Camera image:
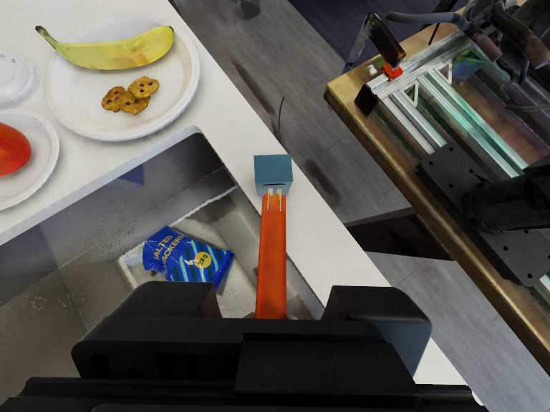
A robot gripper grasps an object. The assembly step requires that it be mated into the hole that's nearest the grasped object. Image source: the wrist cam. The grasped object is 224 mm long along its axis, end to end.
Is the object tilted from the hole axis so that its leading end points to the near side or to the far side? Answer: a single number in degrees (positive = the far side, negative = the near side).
17

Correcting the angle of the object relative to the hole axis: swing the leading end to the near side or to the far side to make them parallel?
Near side

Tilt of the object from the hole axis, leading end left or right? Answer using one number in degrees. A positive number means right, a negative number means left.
5

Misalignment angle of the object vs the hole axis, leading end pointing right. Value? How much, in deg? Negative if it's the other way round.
5

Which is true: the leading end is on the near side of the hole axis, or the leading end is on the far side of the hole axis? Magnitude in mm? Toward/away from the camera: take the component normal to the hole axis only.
Unclear from this view: probably between 7.0 mm to the near side and 9.0 mm to the far side. A closer look or another angle would help.

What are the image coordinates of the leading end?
[274, 189]

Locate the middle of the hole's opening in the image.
[274, 184]

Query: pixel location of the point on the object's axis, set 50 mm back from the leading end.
[273, 231]

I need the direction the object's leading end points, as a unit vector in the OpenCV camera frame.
[0.03, -0.88, 0.47]

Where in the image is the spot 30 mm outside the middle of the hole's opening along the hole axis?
[276, 209]

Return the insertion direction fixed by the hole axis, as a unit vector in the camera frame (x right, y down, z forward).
[-0.07, -0.98, 0.20]

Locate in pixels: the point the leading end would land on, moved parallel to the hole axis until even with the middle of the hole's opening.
[274, 183]
